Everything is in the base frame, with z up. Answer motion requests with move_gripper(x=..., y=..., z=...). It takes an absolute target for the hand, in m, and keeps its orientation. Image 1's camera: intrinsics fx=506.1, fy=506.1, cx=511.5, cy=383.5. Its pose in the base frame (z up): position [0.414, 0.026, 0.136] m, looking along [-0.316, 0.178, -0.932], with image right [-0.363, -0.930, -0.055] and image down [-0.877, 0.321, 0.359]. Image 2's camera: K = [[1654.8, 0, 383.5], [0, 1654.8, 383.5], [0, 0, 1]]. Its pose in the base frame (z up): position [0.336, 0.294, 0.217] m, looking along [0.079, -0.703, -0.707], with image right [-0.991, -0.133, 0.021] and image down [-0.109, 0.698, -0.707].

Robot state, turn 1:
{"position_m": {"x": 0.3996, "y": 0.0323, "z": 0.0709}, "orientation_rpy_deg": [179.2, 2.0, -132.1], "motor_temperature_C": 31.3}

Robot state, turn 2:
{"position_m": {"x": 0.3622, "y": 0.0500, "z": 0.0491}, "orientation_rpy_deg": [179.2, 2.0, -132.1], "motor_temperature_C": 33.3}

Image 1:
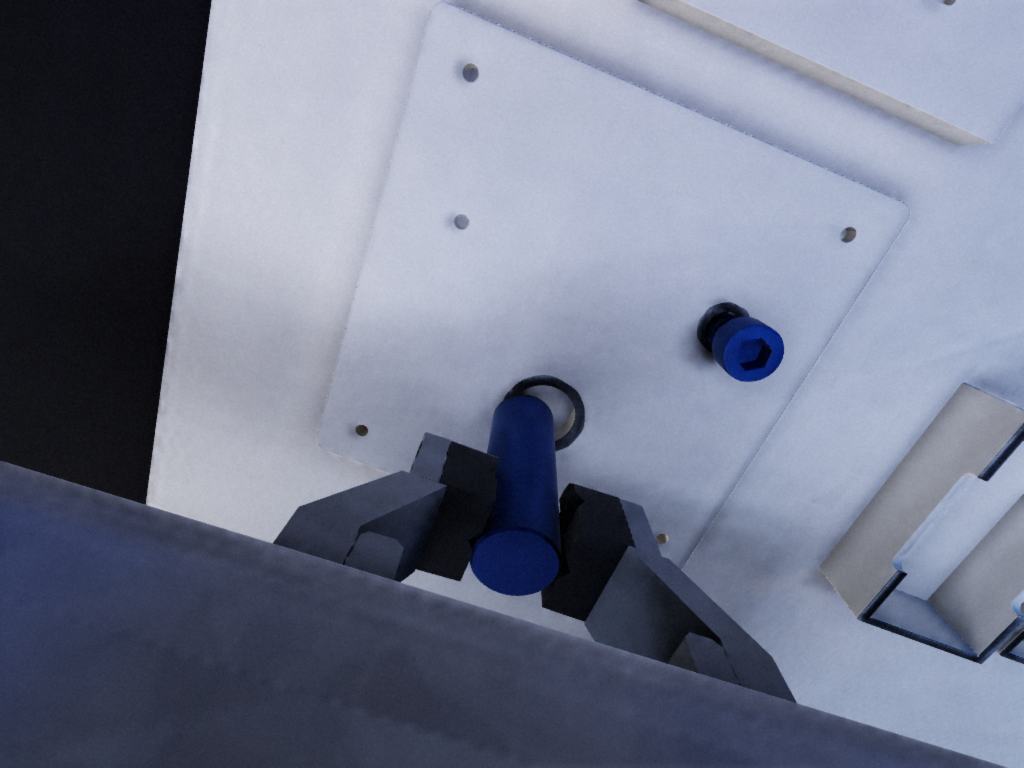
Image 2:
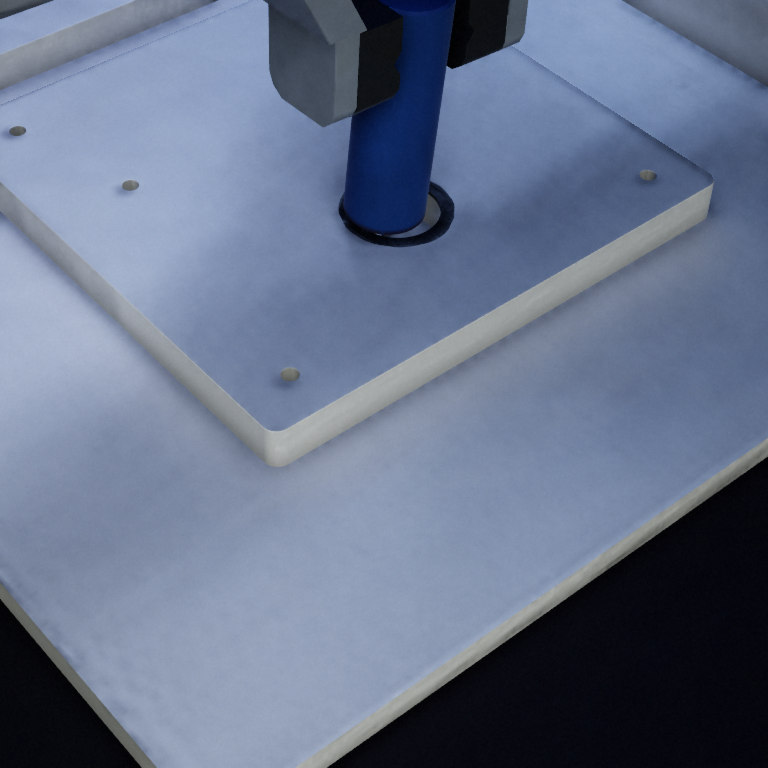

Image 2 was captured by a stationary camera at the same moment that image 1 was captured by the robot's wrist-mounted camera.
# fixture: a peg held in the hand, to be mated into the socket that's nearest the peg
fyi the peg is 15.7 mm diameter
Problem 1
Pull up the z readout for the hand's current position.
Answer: 0.0491 m
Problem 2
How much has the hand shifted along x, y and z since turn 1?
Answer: {"x": -0.0374, "y": 0.0177, "z": -0.0218}
